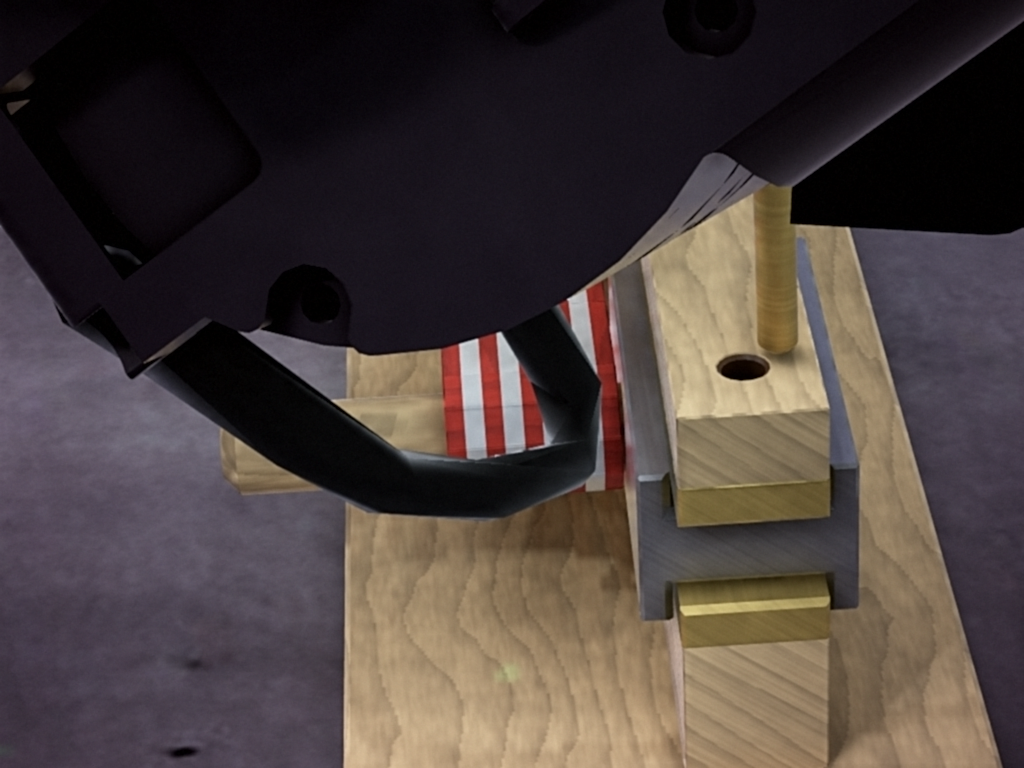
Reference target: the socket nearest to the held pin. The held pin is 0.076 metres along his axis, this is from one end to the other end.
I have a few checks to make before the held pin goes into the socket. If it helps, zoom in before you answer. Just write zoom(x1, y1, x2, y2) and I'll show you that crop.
zoom(650, 180, 940, 470)
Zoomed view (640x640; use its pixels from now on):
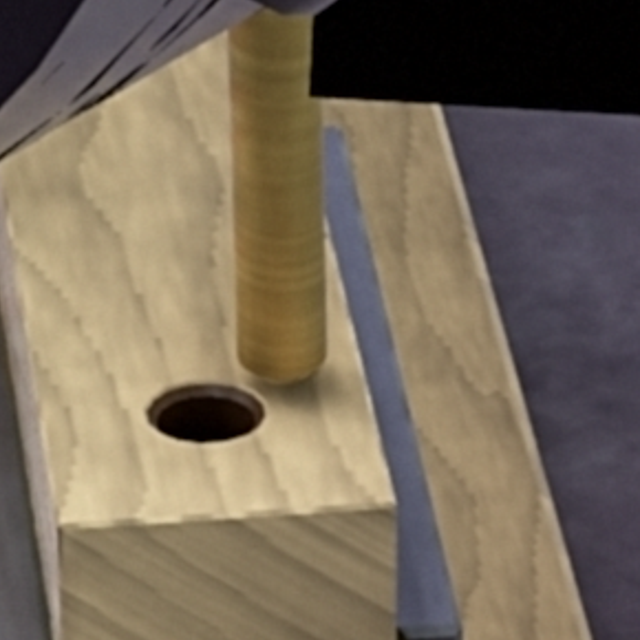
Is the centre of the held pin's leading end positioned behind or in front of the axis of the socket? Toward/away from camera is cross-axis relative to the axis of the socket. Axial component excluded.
Behind
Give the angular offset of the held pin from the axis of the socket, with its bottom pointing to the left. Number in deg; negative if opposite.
-1
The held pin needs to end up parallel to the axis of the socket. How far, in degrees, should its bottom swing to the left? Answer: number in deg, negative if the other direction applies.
1
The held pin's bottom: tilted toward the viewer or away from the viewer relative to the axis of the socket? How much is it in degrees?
6 deg away
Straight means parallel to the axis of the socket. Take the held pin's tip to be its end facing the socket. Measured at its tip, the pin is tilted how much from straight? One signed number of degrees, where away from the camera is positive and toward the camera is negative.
+6°
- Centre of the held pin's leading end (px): (282, 369)
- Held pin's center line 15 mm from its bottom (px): (277, 183)
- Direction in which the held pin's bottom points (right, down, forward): [0.07, 0.80, 0.60]
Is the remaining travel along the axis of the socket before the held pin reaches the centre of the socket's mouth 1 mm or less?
Yes
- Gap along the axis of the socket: 0.8 mm
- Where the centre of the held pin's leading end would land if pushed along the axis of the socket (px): (282, 379)
